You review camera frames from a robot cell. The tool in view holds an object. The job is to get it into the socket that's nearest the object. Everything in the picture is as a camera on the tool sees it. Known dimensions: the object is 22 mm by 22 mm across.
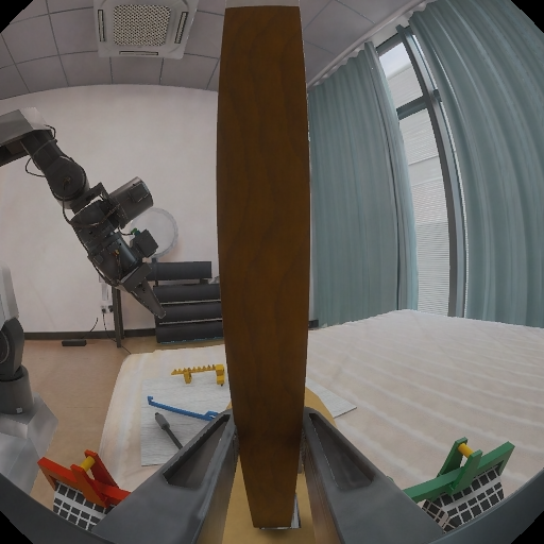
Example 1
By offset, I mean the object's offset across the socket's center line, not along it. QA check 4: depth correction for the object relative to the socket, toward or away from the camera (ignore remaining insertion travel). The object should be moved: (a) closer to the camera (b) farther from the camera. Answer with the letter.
b
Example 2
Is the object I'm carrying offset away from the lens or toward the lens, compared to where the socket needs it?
It's offset toward the lens.
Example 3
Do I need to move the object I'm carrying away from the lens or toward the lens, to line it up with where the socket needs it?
I need to move it away from the lens.
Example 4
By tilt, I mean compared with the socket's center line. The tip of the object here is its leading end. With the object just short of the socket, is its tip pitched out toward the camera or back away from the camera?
Back away from the camera
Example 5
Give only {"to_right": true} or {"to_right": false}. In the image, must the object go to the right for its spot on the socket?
{"to_right": true}
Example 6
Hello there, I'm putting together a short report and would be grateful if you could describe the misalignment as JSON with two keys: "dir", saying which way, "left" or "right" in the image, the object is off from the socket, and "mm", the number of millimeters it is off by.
{"dir": "left", "mm": 4.8}
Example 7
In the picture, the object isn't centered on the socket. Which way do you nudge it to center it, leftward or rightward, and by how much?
Rightward, 4.8 mm
